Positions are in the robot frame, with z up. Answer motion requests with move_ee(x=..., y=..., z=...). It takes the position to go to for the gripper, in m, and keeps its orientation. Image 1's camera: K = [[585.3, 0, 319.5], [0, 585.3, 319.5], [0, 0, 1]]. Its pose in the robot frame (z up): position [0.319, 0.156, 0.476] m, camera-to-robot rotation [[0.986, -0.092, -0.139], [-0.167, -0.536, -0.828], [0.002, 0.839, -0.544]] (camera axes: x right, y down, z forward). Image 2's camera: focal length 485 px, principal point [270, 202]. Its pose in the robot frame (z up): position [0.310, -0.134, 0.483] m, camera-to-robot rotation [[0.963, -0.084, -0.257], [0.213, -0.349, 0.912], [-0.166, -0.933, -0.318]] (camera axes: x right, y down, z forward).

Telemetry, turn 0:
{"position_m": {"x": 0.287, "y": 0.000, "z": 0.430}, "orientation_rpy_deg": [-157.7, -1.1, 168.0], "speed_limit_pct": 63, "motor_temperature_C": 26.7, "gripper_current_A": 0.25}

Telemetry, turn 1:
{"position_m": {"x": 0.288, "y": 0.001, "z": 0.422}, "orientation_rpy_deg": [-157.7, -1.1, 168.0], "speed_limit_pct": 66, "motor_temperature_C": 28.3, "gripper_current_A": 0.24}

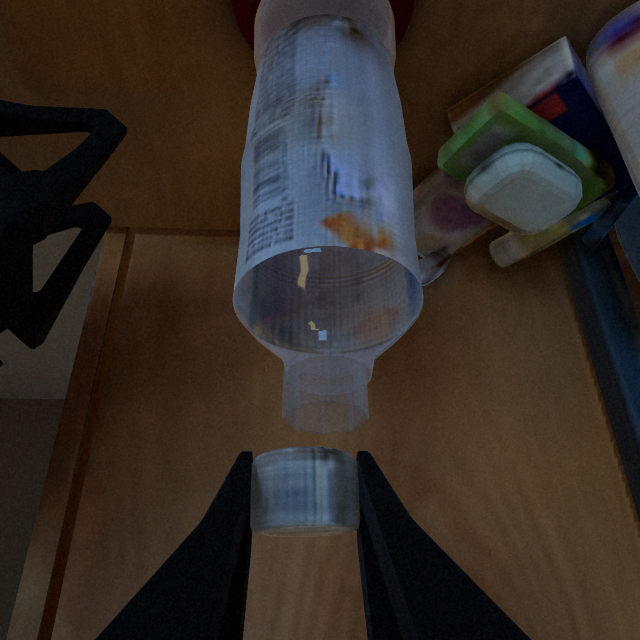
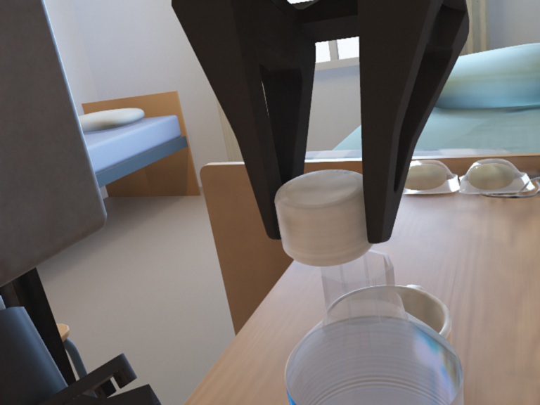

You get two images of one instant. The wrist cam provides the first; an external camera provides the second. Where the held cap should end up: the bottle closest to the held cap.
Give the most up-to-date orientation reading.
[-157.7, -1.1, 168.0]
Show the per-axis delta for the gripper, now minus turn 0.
{"x": 0.001, "y": 0.001, "z": -0.008}
